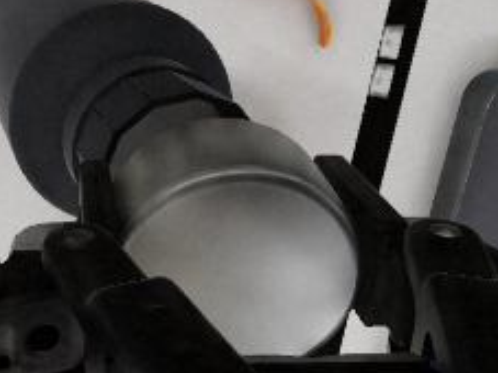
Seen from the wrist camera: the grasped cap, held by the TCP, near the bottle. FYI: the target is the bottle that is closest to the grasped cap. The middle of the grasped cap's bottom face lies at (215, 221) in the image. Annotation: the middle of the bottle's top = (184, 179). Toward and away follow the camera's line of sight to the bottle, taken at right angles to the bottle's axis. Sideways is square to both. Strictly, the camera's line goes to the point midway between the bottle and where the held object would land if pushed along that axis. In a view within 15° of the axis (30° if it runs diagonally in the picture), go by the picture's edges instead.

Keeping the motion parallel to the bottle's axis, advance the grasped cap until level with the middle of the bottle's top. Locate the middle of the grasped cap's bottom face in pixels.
(187, 193)
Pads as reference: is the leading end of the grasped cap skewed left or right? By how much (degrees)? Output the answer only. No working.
Right, 1.9 degrees
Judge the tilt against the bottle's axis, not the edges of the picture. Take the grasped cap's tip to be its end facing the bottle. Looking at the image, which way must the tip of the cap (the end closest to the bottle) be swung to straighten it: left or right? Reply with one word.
left
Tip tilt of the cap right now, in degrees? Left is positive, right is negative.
-13.7°
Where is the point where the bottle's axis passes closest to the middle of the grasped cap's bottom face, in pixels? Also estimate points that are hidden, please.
(212, 206)
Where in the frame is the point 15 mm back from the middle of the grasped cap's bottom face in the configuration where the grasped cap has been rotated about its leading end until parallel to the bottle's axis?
(244, 251)
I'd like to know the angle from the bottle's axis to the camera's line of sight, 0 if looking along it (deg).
29.9 degrees
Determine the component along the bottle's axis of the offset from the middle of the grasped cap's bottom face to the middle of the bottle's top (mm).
17 mm
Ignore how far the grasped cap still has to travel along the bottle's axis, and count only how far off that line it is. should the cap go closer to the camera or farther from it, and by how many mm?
closer to the camera, 3 mm
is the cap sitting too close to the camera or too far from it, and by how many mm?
too far from the camera, 3 mm
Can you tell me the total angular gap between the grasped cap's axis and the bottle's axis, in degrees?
14.6 degrees
